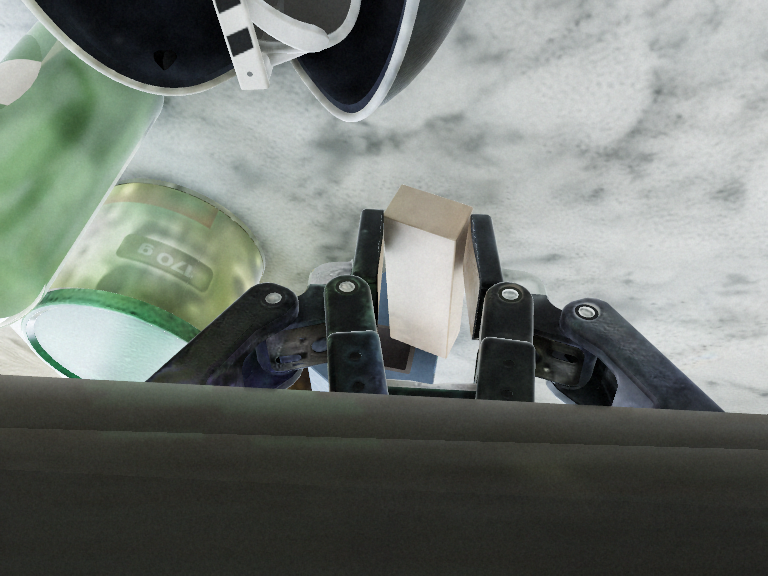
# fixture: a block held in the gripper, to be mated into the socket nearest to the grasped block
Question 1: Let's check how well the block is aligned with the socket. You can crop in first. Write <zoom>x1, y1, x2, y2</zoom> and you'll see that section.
<zoom>320, 190, 560, 430</zoom>
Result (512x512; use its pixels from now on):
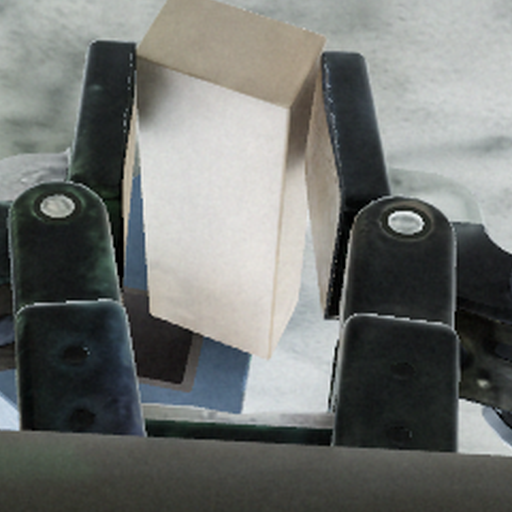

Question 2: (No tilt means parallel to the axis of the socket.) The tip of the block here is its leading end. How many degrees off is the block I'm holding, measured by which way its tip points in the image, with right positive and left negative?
3°

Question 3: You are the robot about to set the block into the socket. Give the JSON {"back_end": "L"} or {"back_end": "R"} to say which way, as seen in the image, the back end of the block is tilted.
{"back_end": "L"}

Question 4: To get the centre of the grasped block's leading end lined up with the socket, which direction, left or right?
left

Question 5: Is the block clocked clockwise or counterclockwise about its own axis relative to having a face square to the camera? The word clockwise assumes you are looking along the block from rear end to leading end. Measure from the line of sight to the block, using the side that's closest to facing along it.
clockwise

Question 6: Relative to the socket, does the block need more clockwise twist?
No.

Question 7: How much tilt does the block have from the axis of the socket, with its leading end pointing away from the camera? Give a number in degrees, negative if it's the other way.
1

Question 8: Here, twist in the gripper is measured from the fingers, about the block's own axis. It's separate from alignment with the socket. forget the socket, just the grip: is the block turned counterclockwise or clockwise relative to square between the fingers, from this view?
clockwise

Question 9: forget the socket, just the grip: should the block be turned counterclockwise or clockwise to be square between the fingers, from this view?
counterclockwise
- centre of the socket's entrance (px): (121, 331)
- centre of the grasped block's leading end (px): (224, 307)
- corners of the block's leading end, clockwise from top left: (180, 255), (299, 299), (269, 362), (148, 315)
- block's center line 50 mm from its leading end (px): (227, 149)
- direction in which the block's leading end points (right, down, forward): [0.04, 0.56, 0.83]
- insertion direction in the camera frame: [-0.01, 0.57, 0.82]
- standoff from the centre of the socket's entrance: 10.6 mm
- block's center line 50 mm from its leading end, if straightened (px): (244, 146)
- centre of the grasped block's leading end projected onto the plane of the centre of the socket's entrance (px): (220, 335)
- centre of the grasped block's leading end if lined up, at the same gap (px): (121, 303)
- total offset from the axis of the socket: 19.4 mm
